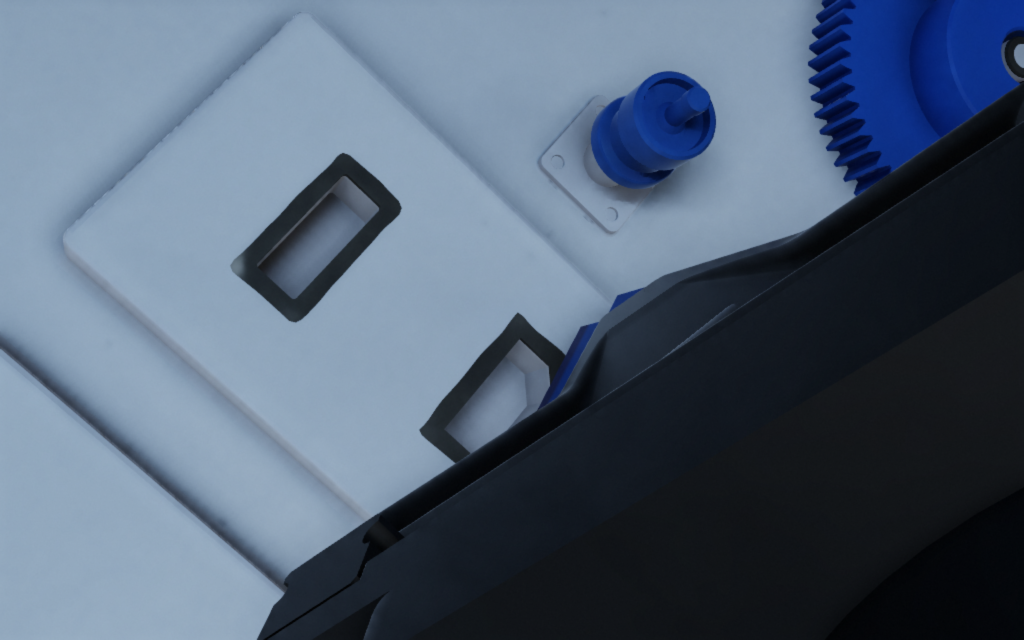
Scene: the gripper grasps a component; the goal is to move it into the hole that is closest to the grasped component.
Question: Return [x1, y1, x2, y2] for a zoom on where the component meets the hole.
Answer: [430, 190, 780, 540]
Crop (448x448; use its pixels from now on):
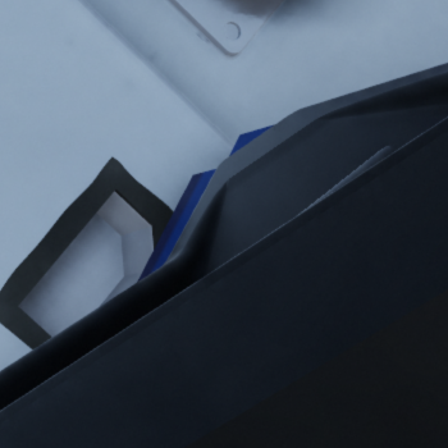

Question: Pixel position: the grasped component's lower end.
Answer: [188, 250]

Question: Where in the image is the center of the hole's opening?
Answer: [98, 276]

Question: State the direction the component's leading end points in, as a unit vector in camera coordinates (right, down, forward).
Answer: [-0.52, 0.16, 0.84]

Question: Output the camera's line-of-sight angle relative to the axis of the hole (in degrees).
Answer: 20°

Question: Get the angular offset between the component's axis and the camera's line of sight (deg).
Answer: 35°

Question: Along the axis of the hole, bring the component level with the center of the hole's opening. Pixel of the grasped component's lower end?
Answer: [174, 254]

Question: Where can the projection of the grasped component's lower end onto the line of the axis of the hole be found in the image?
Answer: [110, 272]

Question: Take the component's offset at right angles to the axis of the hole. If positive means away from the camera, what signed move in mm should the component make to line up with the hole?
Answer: -10 mm

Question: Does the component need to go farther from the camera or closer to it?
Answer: Closer to the camera, by 10 mm.

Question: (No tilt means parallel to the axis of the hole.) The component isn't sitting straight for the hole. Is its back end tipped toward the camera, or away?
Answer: Away

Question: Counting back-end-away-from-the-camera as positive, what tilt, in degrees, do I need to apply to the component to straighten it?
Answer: -11 degrees

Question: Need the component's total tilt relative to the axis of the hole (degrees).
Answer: 12°
